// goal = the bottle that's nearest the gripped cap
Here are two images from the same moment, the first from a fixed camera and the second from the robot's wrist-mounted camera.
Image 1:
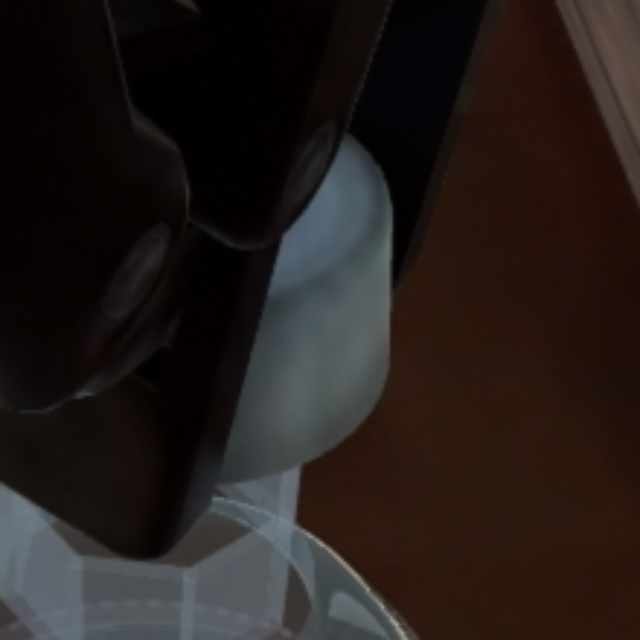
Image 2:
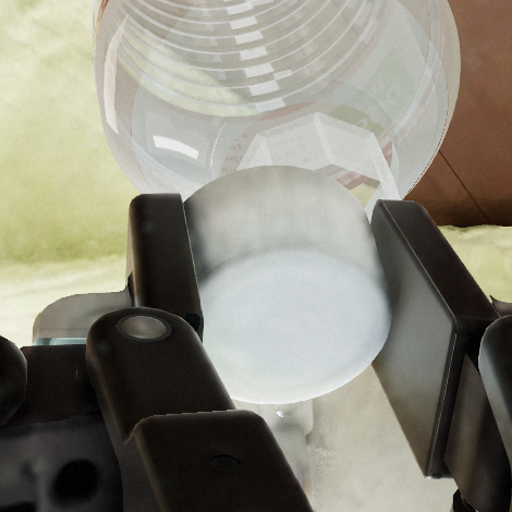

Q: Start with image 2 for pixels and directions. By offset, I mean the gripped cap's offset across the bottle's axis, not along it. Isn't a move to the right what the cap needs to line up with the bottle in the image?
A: Yes
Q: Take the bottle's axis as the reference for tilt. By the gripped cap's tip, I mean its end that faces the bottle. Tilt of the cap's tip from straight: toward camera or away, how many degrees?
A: Toward, 5°
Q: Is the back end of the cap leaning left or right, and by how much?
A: Left, 2°
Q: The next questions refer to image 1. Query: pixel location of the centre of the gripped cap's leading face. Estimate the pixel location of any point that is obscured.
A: (204, 356)
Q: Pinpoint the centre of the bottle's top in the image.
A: (153, 464)
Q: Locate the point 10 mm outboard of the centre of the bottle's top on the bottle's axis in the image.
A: (157, 374)
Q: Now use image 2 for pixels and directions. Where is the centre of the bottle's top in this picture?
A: (325, 228)
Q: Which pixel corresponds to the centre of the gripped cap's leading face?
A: (265, 249)
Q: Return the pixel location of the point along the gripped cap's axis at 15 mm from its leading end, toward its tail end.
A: (280, 321)
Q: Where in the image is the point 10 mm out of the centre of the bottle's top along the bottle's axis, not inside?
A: (338, 268)
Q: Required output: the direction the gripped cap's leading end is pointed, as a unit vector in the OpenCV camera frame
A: [-0.01, -0.58, 0.81]
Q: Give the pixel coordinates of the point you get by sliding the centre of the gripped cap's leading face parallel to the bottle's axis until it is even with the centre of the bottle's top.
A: (261, 234)
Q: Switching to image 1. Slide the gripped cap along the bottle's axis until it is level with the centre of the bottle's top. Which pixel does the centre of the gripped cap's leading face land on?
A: (202, 390)
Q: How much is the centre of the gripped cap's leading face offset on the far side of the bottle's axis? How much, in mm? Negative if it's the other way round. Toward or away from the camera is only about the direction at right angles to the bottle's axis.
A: 9
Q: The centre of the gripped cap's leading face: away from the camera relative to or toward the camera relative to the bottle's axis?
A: Away
